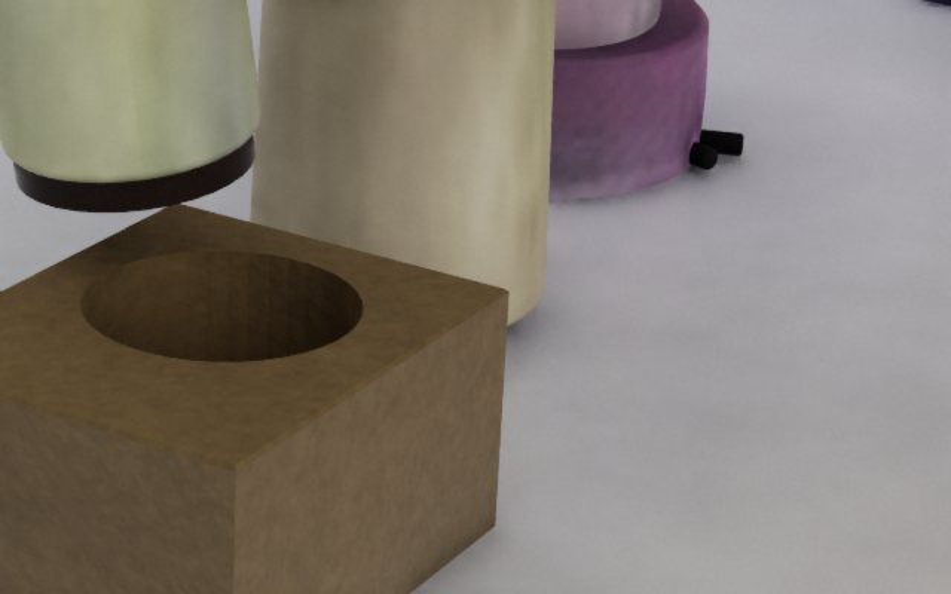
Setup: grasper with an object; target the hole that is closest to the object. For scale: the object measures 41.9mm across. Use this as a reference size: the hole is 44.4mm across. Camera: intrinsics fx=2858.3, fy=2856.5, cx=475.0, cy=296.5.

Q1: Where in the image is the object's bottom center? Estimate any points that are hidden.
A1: [135, 164]
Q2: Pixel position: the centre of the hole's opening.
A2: [222, 303]
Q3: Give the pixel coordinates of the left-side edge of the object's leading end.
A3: [15, 175]
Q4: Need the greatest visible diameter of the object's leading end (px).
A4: 240 px
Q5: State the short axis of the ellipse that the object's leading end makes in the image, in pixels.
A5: 89 px
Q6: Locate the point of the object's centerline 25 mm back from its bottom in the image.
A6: [117, 19]
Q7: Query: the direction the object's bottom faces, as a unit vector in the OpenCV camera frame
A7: [0.06, 0.90, 0.43]
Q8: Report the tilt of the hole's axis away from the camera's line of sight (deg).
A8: 67 degrees
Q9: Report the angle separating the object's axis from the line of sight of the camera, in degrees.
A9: 68 degrees
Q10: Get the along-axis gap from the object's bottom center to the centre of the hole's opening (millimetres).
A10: 15 mm
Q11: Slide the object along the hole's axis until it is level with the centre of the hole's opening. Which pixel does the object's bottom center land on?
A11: [135, 248]
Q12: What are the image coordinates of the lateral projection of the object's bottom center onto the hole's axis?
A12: [224, 216]
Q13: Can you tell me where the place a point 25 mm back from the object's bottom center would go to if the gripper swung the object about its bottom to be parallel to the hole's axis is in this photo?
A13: [136, 17]
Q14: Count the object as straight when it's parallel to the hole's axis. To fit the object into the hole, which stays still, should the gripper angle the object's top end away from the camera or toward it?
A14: Angle the top end 2 degrees away from the camera.
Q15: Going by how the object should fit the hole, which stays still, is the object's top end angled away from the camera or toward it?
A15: The top end is angled 2 degrees toward the camera.
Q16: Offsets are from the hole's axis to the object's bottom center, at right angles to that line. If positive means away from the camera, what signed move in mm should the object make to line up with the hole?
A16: -23 mm
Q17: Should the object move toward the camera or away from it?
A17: toward
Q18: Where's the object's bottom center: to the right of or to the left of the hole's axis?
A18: left
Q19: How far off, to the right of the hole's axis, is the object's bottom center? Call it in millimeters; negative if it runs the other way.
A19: -14
